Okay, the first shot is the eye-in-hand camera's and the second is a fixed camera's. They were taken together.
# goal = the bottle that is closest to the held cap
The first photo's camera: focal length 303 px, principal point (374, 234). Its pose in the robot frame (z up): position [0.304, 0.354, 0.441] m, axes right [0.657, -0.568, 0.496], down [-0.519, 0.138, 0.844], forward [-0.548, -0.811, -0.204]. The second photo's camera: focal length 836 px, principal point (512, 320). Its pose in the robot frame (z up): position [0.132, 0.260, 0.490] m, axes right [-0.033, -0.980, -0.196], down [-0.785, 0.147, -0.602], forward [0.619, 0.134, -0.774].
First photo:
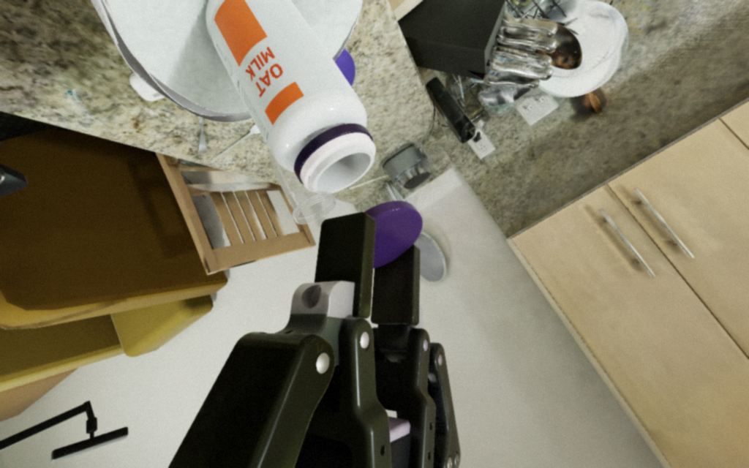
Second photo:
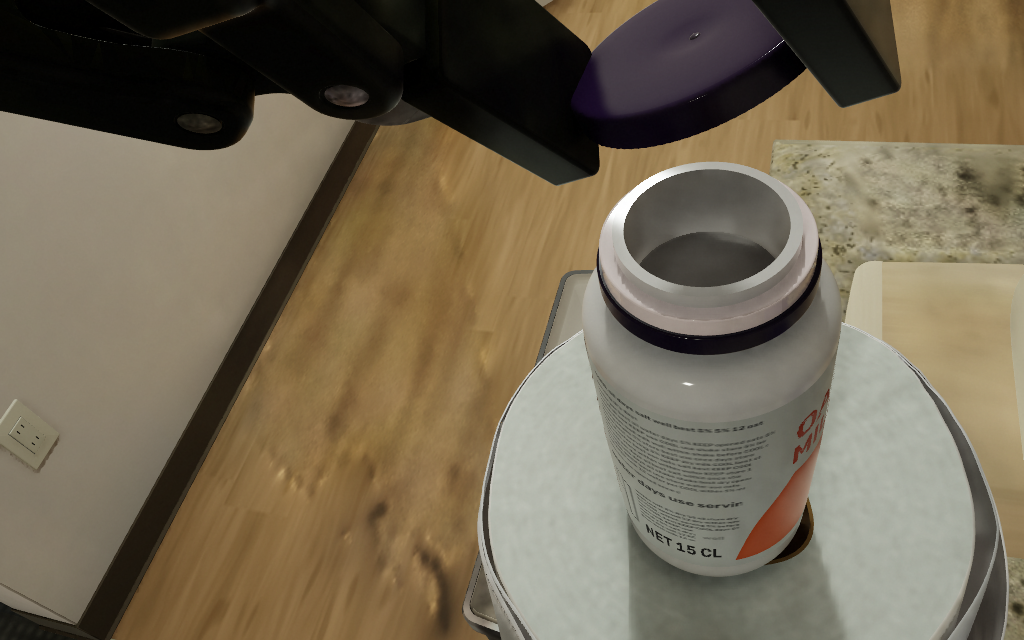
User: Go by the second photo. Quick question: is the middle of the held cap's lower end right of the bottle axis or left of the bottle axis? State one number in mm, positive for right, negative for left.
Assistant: 0
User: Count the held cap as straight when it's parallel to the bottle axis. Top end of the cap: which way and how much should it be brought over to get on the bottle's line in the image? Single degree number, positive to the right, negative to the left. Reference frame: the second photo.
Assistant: 20°
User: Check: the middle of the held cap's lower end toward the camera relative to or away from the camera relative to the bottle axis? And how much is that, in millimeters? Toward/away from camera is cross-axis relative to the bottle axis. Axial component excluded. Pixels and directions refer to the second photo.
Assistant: 0 mm
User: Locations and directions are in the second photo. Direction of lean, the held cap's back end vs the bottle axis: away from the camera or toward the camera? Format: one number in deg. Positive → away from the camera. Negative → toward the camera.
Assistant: 11
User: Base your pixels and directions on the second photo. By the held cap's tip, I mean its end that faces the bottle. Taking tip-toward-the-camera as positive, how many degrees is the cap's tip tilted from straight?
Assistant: 11 degrees
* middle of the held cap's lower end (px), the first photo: (380, 233)
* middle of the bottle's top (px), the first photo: (344, 173)
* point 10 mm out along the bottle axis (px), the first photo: (355, 191)
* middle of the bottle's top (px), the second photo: (705, 223)
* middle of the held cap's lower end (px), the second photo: (702, 64)
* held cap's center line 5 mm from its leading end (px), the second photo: (688, 33)
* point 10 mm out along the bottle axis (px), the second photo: (703, 181)
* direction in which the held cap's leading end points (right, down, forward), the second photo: [0.49, 0.69, 0.53]
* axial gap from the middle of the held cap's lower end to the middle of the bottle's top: 33 mm
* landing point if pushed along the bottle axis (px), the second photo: (705, 224)
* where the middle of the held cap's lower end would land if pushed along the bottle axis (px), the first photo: (344, 173)
